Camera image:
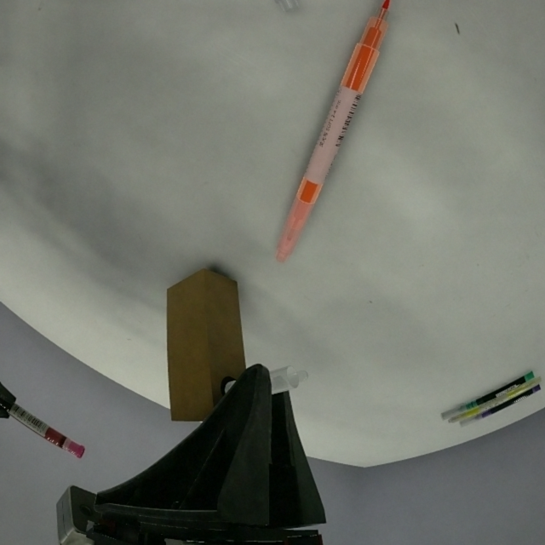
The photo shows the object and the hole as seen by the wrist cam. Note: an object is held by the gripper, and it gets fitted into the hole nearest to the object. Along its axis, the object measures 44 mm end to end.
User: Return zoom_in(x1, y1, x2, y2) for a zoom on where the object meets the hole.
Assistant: zoom_in(180, 330, 310, 460)
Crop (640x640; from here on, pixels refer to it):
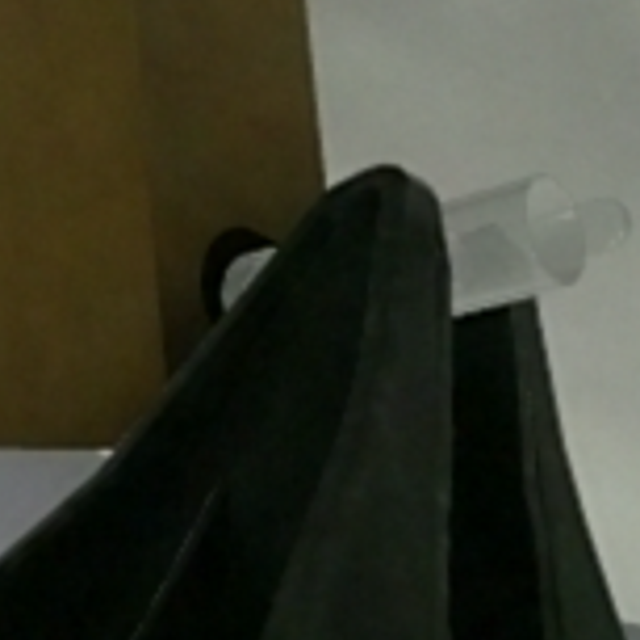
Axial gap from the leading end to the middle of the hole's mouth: 1 mm
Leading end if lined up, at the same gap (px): [263, 288]
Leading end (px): [267, 304]
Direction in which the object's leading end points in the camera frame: [-0.82, 0.41, 0.41]
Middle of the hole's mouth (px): [258, 289]
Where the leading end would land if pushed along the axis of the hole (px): [262, 305]
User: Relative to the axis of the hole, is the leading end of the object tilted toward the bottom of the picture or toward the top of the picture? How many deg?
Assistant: Down, 4°
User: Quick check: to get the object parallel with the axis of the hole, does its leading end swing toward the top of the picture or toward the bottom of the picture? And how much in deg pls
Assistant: Up, 4°
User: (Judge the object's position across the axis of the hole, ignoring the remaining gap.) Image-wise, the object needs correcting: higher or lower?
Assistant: Higher
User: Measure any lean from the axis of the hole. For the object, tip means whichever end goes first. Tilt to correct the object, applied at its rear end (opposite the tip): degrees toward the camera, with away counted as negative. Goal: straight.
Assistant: 3°
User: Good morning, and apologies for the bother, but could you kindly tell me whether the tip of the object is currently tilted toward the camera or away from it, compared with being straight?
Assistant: Toward
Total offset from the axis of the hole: 2 mm
